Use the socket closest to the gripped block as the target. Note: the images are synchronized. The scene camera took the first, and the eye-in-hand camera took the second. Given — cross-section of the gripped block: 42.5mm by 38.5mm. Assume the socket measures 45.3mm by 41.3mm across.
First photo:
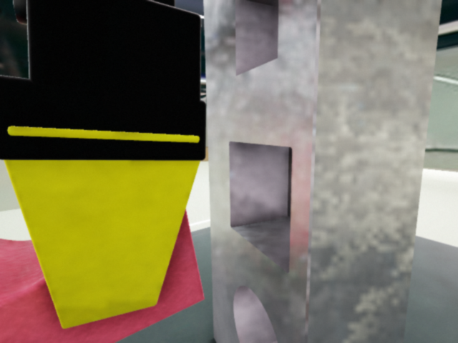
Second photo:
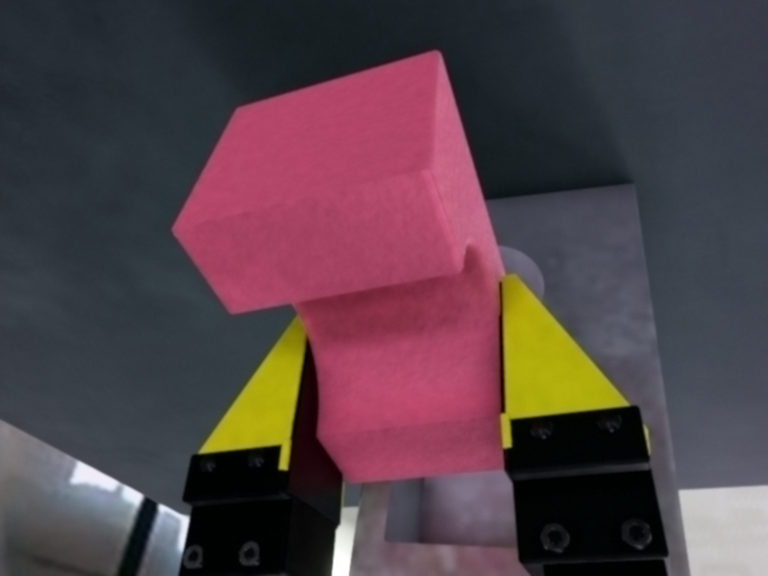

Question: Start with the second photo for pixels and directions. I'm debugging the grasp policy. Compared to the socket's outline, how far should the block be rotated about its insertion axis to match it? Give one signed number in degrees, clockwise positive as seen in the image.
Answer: 4.5°

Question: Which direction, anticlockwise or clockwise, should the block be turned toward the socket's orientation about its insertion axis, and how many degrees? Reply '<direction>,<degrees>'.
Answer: clockwise,4.5

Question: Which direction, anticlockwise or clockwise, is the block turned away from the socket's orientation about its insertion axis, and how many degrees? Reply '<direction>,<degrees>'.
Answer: anticlockwise,4.5

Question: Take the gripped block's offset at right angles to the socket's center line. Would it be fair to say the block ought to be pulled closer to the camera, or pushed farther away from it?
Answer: pulled

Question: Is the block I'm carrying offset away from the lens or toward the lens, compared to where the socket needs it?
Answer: It's offset away from the lens.

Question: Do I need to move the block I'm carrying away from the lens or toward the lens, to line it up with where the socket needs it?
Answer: I need to move it toward the lens.

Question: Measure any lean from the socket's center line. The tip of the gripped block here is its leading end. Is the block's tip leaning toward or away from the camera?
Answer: It's leaning toward the camera.

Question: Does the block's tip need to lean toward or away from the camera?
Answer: It needs to lean away from the camera.

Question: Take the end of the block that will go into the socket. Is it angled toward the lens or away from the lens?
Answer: Toward the lens
